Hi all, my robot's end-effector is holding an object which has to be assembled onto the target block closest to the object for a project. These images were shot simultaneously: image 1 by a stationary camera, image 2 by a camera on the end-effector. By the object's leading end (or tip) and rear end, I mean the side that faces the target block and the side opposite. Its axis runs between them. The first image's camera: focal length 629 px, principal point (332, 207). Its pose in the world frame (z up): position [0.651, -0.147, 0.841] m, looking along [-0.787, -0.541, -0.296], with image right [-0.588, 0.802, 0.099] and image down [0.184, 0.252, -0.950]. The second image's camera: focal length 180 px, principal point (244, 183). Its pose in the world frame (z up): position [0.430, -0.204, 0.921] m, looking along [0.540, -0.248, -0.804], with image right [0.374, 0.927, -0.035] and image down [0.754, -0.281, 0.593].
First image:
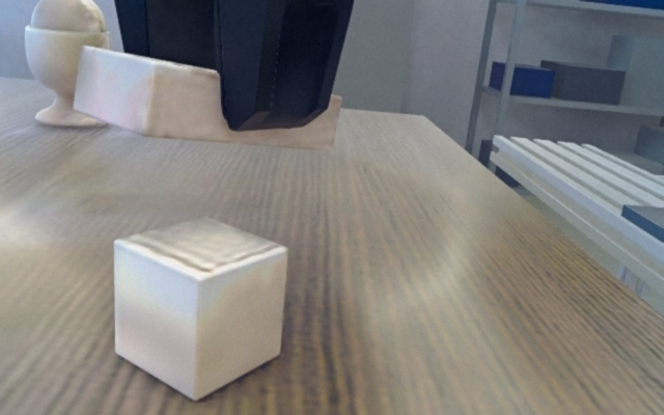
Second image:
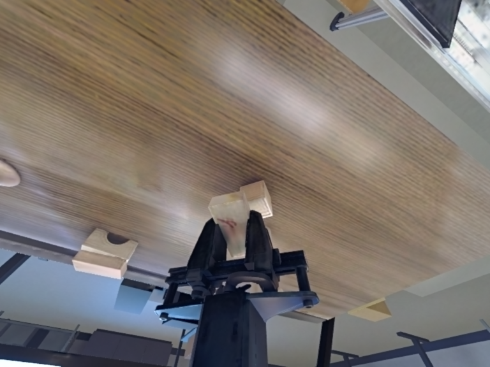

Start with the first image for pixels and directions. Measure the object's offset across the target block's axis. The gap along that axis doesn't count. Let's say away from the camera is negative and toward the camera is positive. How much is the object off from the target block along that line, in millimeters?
-18.8 mm
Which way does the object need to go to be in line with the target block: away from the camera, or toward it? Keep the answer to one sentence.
It needs to go toward the camera.
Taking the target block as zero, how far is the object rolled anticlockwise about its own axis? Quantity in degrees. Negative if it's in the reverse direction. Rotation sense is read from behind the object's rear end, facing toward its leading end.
-5.0
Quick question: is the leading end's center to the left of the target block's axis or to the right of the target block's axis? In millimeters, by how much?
Right, 1.4 mm
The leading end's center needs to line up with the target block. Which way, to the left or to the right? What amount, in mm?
Left, 1.4 mm
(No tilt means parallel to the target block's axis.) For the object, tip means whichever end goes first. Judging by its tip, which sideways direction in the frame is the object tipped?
Left
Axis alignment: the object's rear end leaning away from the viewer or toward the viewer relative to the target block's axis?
Away
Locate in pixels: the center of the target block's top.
(203, 243)
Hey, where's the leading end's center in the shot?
(214, 133)
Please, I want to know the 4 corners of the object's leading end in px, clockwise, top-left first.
(71, 111), (261, 130), (333, 152), (143, 137)
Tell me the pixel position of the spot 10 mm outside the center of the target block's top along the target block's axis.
(205, 201)
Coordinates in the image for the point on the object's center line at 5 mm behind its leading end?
(217, 113)
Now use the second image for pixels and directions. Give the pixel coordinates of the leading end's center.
(238, 220)
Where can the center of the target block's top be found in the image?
(256, 210)
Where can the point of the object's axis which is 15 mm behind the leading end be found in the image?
(236, 232)
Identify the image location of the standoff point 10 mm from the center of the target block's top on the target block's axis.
(256, 217)
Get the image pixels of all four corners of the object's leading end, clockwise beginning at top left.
(212, 197), (243, 189), (261, 241), (233, 245)
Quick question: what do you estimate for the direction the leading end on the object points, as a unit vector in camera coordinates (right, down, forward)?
[0.07, -0.47, 0.88]
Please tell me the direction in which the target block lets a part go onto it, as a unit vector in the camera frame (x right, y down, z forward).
[0.04, -0.59, 0.80]
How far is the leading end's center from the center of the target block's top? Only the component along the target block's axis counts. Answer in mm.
21.9 mm
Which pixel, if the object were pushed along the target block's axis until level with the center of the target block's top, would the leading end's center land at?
(239, 204)
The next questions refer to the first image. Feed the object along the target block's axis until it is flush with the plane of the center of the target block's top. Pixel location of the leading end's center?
(210, 216)
